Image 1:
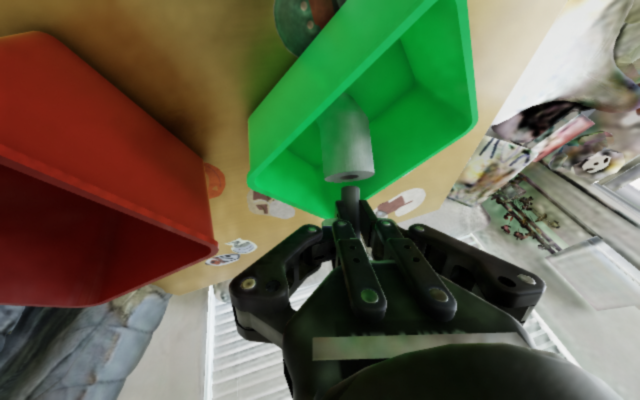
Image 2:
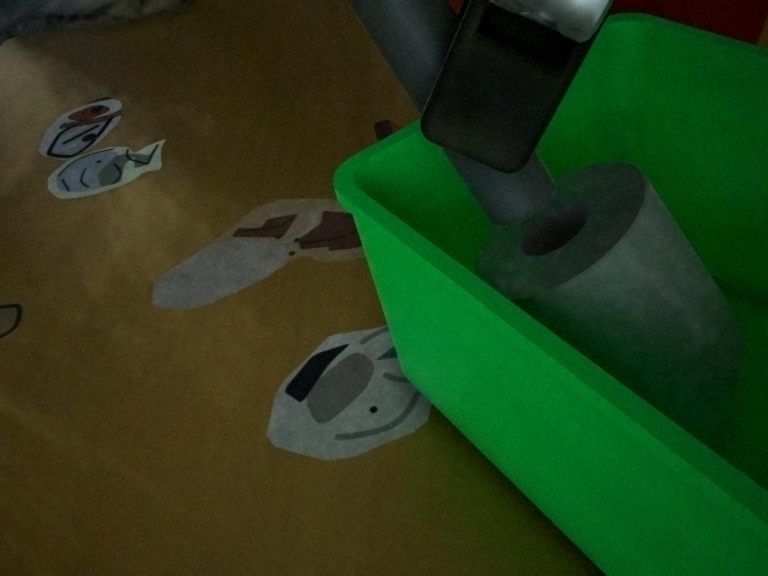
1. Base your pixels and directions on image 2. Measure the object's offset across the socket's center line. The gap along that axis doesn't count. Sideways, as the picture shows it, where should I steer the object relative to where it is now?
Further right
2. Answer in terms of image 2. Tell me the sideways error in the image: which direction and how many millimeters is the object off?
Left, 2 mm
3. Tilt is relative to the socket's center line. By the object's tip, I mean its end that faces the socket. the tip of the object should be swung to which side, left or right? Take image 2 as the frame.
right
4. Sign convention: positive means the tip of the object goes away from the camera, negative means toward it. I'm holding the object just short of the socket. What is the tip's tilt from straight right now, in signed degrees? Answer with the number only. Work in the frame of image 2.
-5
